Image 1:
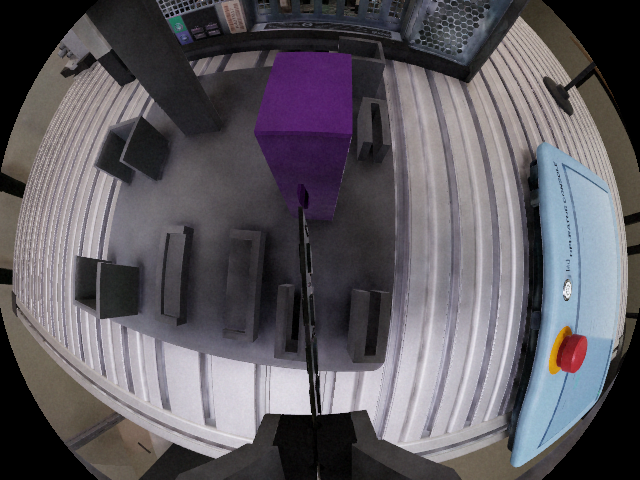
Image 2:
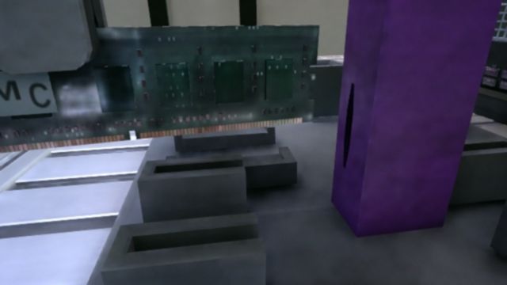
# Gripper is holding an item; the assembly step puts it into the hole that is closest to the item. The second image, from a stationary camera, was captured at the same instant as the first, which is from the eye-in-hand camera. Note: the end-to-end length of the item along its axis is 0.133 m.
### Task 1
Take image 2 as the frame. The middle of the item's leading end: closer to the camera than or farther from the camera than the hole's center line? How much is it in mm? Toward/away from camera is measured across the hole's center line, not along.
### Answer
8 mm closer

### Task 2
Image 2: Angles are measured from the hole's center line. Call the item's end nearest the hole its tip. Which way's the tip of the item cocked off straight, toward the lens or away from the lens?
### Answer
Away

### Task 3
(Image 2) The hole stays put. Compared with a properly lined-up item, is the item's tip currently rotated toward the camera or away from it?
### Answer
The tip is rotated 8° away from the camera.

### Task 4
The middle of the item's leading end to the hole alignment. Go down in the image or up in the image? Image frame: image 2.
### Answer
Down
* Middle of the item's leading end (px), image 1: (304, 220)
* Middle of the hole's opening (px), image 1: (303, 198)
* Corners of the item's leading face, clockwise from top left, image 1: (298, 206), (302, 206), (308, 230), (305, 230)
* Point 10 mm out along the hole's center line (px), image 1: (301, 222)
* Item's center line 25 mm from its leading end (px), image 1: (309, 301)
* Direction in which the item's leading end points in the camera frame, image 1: [-0.07, -0.98, 0.17]
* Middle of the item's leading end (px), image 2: (315, 75)
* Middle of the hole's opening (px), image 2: (348, 127)
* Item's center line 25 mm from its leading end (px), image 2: (235, 80)
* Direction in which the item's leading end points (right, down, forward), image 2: [0.96, -0.11, 0.26]
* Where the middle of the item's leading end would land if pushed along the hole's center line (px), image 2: (357, 73)
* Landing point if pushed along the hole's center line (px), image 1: (307, 180)

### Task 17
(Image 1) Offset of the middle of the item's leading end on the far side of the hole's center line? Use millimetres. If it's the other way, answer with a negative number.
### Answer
-19

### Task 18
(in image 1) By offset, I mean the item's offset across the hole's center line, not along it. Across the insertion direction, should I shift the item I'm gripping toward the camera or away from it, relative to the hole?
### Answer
I should shift it away from the camera.
